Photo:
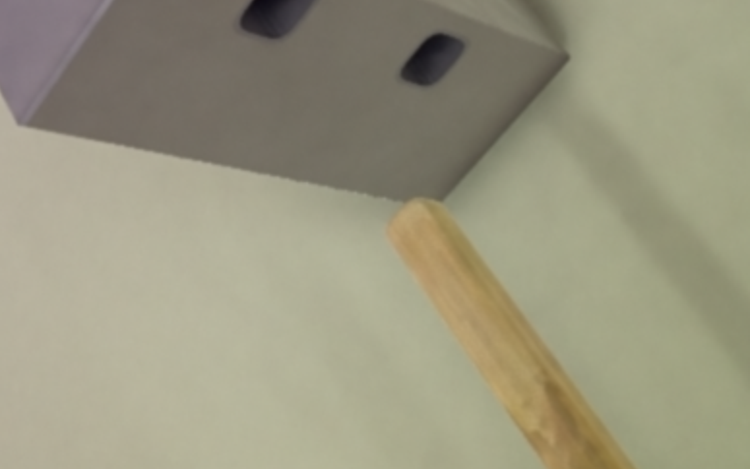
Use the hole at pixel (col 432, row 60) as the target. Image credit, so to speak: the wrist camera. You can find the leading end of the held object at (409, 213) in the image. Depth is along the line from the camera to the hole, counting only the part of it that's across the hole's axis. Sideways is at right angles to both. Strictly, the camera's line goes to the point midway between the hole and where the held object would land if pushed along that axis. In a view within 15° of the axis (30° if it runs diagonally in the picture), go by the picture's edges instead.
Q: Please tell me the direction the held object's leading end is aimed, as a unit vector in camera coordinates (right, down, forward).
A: [-0.51, -0.73, 0.45]
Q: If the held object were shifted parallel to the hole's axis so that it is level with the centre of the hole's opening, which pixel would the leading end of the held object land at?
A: (309, 70)
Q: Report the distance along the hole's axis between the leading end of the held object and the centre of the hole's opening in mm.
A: 28 mm
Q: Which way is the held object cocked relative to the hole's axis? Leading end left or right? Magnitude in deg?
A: Left, 1 degree
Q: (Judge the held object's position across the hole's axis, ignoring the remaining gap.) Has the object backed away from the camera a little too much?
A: No
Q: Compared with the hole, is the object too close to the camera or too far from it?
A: Too close
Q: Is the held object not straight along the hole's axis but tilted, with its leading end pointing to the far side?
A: No
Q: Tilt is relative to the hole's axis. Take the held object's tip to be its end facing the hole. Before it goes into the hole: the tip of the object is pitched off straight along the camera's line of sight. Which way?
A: Toward the lens
